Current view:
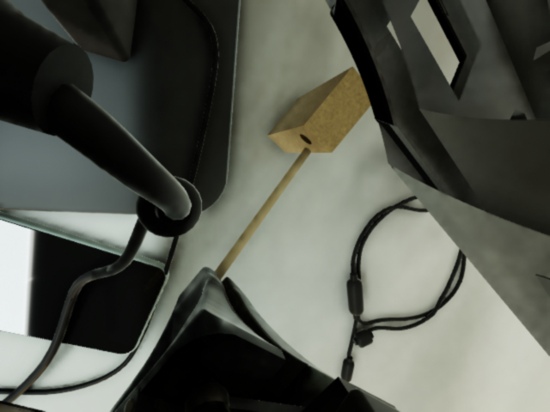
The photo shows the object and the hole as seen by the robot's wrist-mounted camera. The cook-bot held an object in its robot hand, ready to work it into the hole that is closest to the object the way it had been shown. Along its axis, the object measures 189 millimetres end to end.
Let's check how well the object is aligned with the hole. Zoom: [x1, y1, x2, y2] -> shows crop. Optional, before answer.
[240, 110, 340, 210]
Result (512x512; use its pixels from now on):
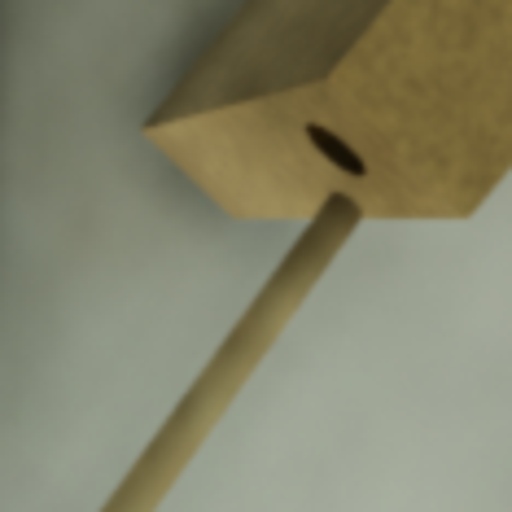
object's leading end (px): [346, 206]
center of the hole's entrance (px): [335, 150]
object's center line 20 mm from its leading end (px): [241, 352]
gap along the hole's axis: 3 mm
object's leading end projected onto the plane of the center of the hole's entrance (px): [364, 183]
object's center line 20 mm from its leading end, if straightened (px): [227, 349]
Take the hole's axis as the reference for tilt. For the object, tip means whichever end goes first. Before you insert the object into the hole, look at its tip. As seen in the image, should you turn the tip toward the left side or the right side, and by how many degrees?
The right side, 3 degrees
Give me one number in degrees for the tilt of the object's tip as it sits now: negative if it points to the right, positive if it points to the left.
+3°
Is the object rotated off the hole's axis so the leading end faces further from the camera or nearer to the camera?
further
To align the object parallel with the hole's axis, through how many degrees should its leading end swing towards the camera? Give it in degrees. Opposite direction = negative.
10
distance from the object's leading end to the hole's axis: 5 mm
